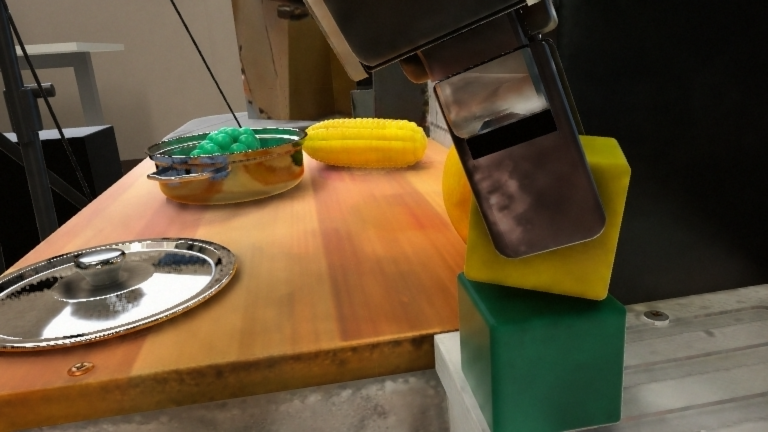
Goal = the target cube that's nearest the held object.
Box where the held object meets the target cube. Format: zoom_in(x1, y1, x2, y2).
zoom_in(350, 120, 660, 430)
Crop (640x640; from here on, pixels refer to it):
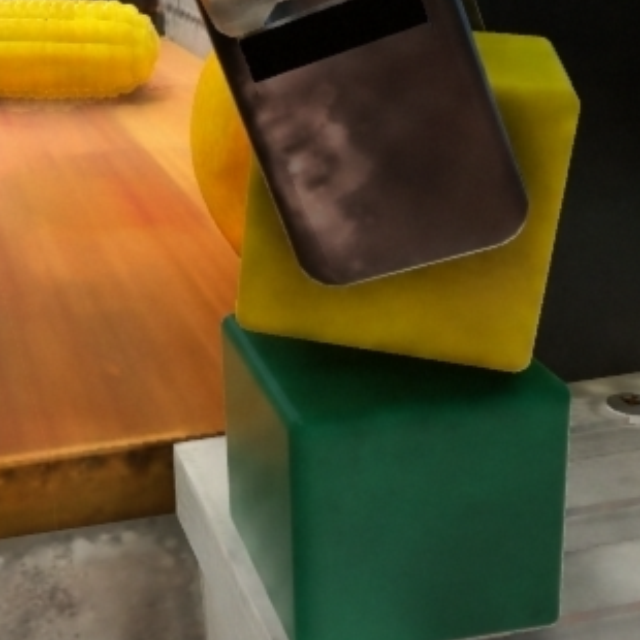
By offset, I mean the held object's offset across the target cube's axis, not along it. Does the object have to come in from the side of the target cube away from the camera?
Yes
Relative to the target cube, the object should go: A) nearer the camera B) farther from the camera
A
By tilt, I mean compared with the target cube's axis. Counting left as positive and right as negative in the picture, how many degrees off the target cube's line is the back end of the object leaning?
-6°
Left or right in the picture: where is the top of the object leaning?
Right
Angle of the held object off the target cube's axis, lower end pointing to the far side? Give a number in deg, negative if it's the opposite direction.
+1
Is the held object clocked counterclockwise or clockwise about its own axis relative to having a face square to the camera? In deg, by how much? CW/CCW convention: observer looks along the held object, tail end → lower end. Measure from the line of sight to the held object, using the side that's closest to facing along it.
0 deg
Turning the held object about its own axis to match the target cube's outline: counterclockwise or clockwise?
counterclockwise
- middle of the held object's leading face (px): (381, 300)
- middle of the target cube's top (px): (381, 342)
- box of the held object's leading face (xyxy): [230, 238, 529, 380]
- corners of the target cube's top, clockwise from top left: (218, 306), (449, 280), (579, 385), (294, 420)
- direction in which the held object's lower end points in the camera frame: [-0.03, 0.94, 0.33]
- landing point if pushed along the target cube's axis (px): (380, 323)
